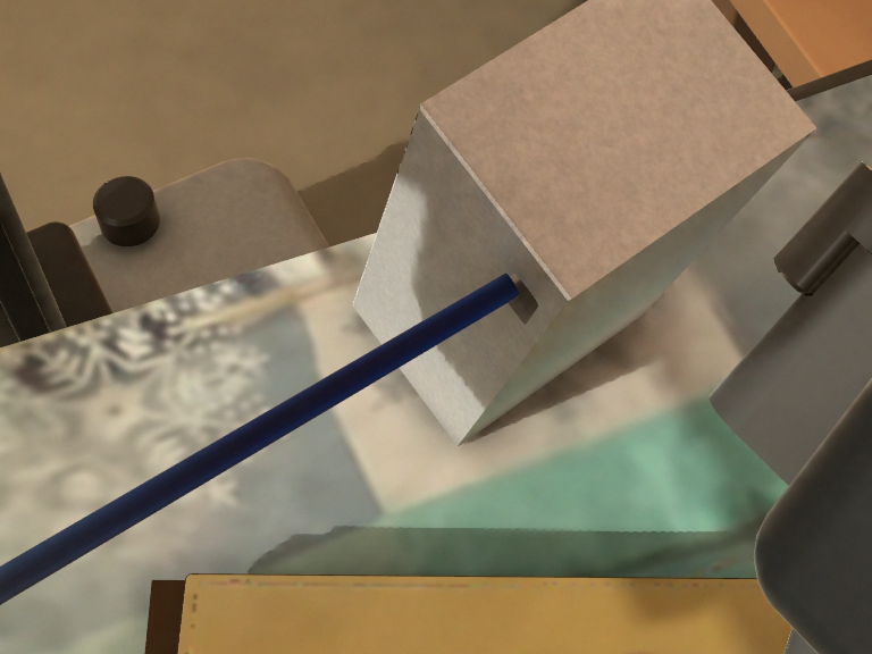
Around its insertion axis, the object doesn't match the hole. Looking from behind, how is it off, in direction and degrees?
Clockwise by 11°

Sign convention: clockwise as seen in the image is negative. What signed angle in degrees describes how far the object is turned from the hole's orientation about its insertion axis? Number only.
-11

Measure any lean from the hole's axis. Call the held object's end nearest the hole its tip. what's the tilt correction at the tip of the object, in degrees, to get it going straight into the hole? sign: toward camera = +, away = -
+12°

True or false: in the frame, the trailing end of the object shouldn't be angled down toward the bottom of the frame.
False

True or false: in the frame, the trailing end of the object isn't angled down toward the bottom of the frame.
True

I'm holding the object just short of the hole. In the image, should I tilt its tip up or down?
Up

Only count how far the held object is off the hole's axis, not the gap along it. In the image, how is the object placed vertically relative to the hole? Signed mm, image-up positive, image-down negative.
+3 mm

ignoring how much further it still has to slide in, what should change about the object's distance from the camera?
make it farther

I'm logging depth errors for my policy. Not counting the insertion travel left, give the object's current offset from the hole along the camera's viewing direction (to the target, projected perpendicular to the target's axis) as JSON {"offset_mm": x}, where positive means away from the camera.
{"offset_mm": -3}
